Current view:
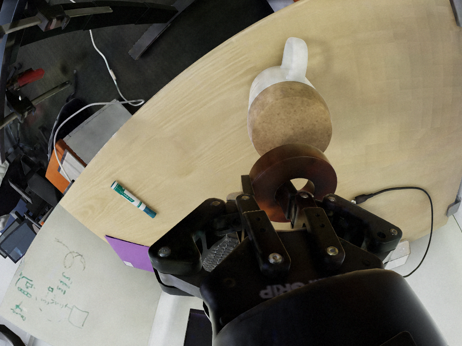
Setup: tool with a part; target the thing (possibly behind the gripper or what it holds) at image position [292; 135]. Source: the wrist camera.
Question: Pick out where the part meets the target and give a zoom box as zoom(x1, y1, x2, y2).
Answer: zoom(190, 40, 390, 240)
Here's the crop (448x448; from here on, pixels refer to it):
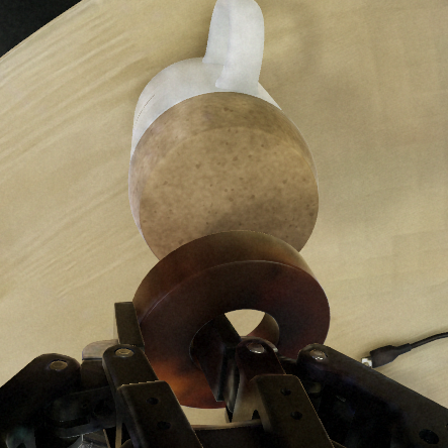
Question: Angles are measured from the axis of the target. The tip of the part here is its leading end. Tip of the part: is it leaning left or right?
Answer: Left.
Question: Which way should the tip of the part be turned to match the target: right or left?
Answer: Right
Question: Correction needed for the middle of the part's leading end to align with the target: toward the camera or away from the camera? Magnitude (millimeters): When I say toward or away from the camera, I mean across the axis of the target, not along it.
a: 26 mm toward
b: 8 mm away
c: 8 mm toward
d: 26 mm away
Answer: a
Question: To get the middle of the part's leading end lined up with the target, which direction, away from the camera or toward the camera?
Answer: toward
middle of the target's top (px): (230, 214)
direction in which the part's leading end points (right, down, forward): [-0.01, -0.63, 0.78]
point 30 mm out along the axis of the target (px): (241, 256)
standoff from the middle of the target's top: 28 mm
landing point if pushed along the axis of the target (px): (217, 269)
